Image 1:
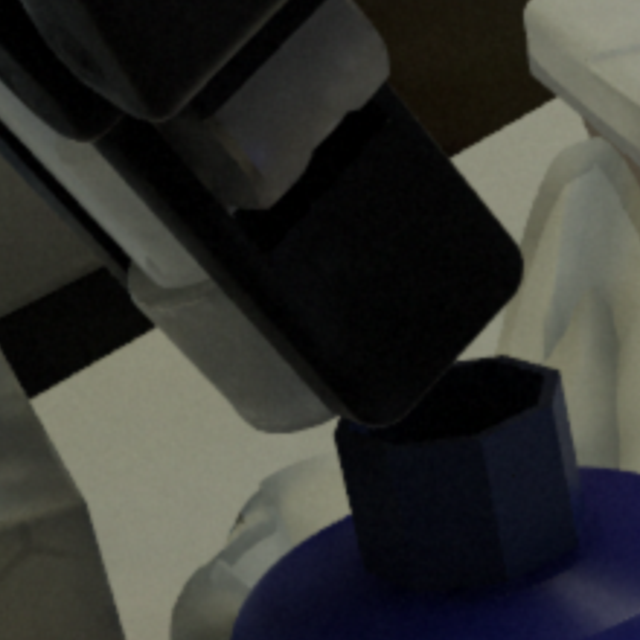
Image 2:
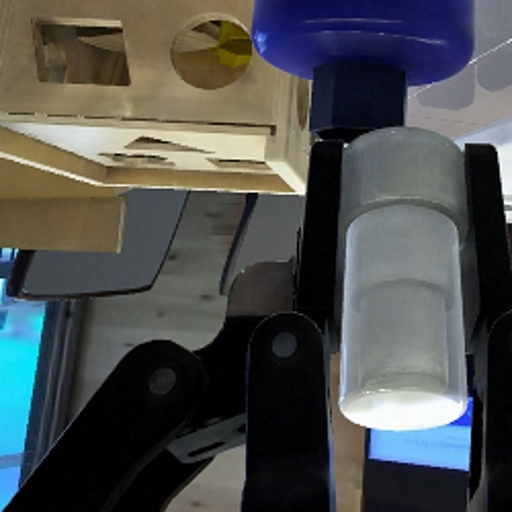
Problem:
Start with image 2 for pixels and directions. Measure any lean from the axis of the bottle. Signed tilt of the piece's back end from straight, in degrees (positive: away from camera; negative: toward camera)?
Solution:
-28°
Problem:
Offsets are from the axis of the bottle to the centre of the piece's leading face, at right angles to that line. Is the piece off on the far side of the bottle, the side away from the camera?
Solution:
No
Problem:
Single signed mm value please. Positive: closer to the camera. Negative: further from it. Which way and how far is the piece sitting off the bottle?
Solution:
2.8
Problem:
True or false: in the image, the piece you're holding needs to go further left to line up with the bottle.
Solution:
True
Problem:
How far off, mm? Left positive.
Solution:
-10.0 mm
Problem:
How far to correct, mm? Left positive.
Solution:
10.0 mm
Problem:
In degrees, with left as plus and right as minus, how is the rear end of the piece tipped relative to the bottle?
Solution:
-2°
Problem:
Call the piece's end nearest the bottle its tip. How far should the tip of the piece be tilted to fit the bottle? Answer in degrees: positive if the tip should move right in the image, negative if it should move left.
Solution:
+2°
